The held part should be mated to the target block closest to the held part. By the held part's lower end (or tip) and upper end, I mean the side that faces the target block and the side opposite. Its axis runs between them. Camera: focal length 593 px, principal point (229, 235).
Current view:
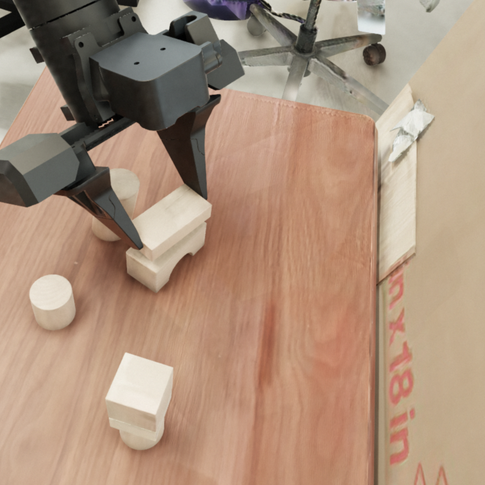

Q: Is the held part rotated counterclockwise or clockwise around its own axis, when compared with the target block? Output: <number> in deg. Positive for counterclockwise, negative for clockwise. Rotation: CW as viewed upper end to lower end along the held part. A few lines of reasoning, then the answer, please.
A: Across its lower end, its midline runs from (138, 250) to (197, 205)
Matched to the target block, that would run from (141, 252) to (193, 203)
So it's rolled about 7° clockwise
So: -7

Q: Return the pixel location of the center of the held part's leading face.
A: (168, 227)

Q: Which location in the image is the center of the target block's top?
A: (167, 236)

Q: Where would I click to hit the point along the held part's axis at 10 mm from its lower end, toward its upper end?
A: (168, 218)

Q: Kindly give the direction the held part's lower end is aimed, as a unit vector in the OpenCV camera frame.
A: [-0.09, 0.60, 0.79]

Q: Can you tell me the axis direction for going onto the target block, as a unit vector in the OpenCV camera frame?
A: [-0.10, 0.60, 0.79]

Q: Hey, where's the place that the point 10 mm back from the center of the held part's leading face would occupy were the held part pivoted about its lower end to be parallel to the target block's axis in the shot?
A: (168, 218)

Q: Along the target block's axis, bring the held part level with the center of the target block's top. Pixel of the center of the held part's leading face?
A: (168, 236)

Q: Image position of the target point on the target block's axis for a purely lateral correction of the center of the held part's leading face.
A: (167, 227)

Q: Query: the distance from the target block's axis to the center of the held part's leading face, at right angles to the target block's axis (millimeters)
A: 0.6
